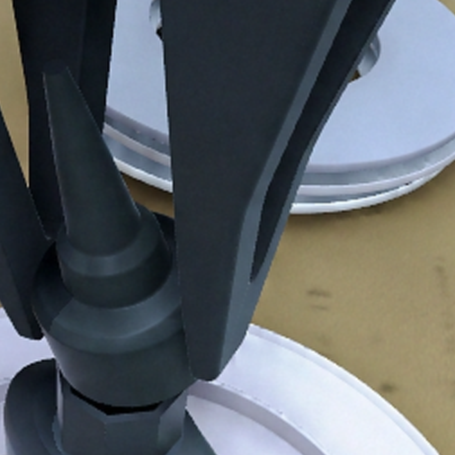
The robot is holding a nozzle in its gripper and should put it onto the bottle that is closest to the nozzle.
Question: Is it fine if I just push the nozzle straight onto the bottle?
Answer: No. Tilt the nozzle's upper end 13° right and 9° farther from the camera, pivoting on its bottom. Move the nozzle 1.9 mm left and 4.0 mm closer to the camera. Then guide it straight on.
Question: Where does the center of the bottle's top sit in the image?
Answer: (123, 370)
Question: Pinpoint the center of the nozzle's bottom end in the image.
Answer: (138, 335)
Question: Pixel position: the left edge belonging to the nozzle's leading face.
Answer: (55, 339)
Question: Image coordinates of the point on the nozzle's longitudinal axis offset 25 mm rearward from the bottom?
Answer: (105, 230)
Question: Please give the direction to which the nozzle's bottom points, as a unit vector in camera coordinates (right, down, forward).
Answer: [0.06, 0.57, 0.82]
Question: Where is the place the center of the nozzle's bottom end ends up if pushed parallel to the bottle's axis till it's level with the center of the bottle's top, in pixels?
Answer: (137, 352)
